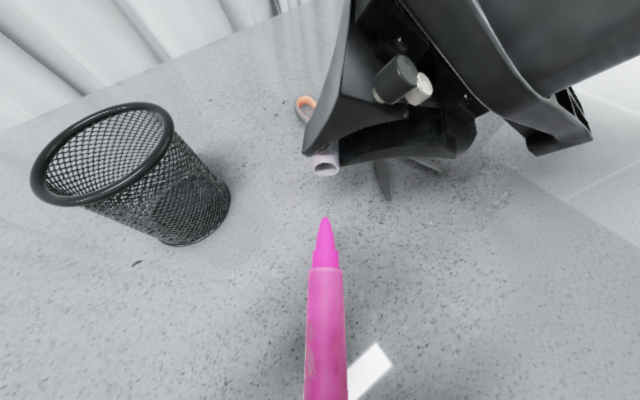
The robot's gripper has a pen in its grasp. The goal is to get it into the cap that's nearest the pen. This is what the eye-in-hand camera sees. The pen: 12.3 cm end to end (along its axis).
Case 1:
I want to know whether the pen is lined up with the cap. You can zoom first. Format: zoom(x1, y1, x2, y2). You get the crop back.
zoom(260, 120, 400, 260)
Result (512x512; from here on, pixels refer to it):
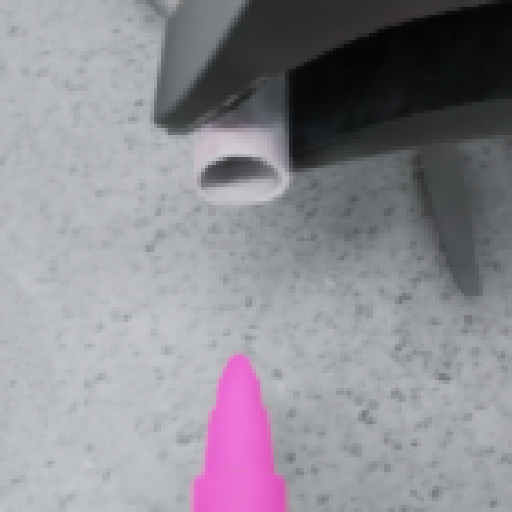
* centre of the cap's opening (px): [239, 180]
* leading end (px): [238, 354]
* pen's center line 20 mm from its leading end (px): [239, 506]
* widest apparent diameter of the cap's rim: 81 px
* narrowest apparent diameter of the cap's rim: 46 px
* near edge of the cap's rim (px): [239, 156]
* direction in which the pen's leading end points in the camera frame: [0.01, -0.88, 0.47]
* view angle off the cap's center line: 56°
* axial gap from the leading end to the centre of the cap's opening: 30.0 mm
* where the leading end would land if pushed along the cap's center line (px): [237, 168]
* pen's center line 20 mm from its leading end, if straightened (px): [239, 507]
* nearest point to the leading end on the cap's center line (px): [240, 363]
